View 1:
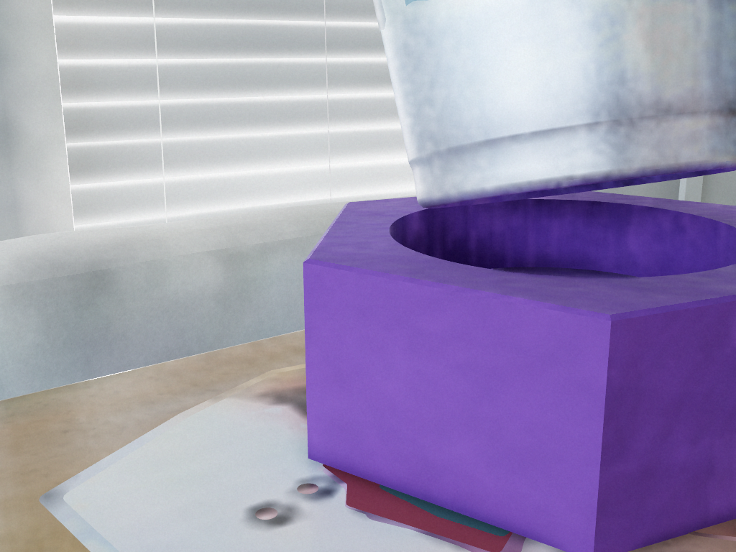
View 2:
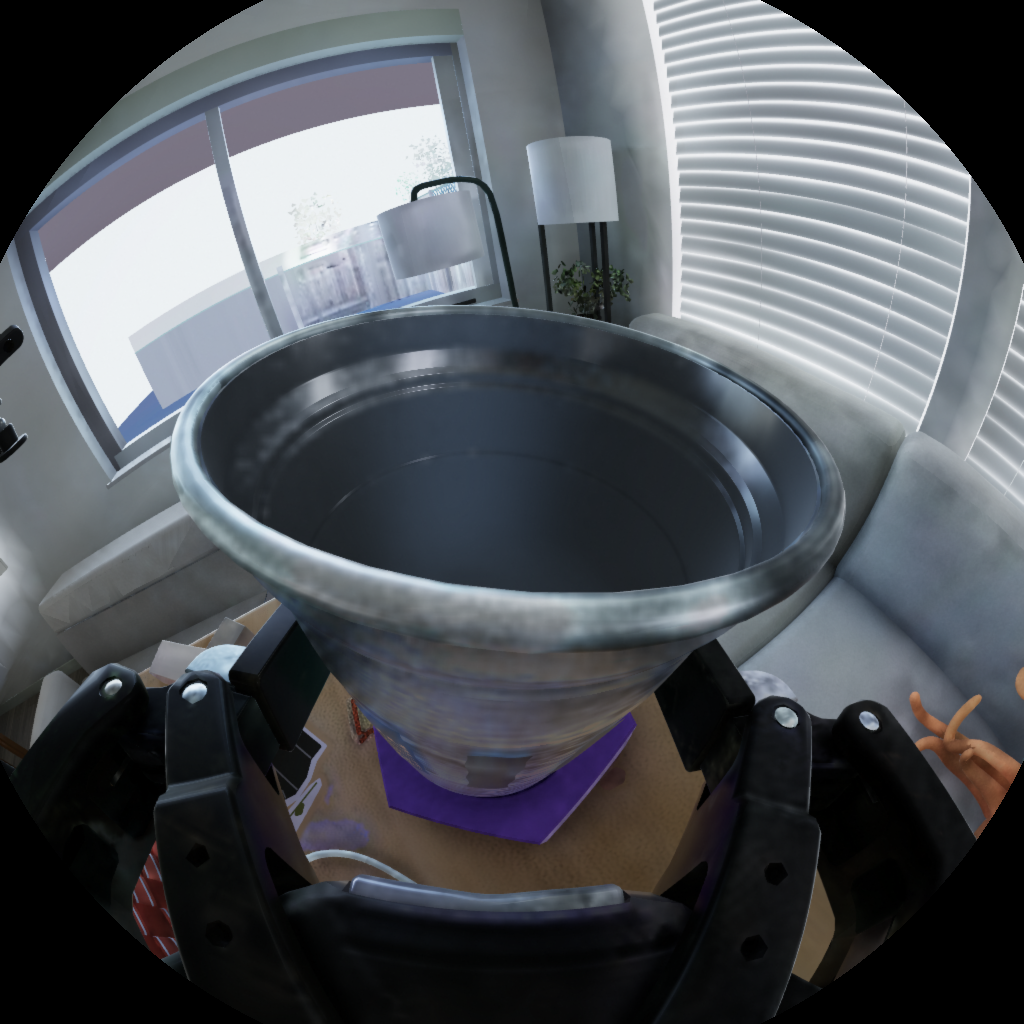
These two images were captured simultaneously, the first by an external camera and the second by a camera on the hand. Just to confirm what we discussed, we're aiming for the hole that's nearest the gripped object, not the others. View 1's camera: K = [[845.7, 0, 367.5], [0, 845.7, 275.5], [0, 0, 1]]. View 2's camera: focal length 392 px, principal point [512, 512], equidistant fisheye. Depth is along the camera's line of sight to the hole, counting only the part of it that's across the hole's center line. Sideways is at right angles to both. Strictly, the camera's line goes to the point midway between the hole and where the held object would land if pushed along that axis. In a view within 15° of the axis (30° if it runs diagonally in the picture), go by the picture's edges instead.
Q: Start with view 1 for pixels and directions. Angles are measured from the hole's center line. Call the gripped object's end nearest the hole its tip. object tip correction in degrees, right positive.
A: -10
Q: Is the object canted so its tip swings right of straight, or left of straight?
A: Right
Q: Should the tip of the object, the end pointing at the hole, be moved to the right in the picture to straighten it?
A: No
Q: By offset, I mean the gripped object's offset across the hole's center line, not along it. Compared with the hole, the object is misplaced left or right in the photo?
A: Right
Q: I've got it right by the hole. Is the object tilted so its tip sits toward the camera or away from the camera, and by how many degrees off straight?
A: Tip toward the camera, 11°
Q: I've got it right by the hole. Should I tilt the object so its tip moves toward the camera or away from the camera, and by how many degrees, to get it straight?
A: Tip away from the camera, 11°
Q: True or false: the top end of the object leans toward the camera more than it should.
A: False
